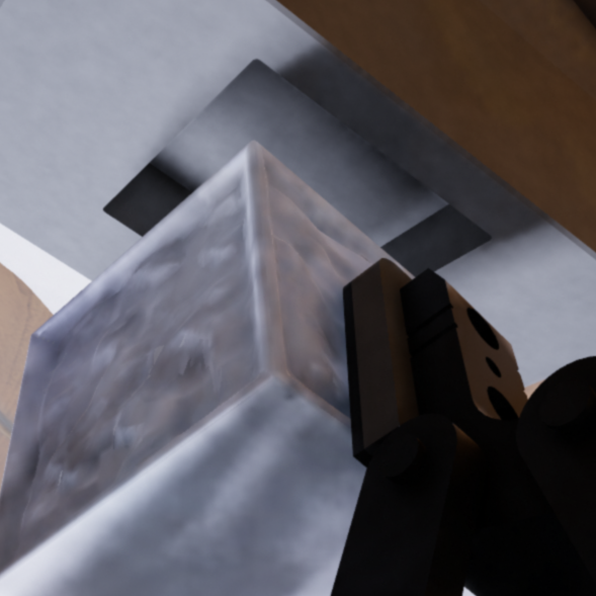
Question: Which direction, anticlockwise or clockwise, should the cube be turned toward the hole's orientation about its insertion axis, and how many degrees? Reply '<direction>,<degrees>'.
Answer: anticlockwise,9
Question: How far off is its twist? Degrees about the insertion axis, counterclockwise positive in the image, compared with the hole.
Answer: -9
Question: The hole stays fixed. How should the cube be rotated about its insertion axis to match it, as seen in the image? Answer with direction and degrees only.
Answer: counterclockwise 9 degrees
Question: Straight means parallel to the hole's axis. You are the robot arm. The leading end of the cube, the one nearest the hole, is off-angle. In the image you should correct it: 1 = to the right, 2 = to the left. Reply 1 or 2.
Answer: 1
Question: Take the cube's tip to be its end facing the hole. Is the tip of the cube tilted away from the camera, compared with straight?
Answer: Yes
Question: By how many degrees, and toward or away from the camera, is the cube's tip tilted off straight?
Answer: 17 degrees, away from the camera.
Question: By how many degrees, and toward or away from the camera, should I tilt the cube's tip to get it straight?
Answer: 17 degrees, toward the camera.
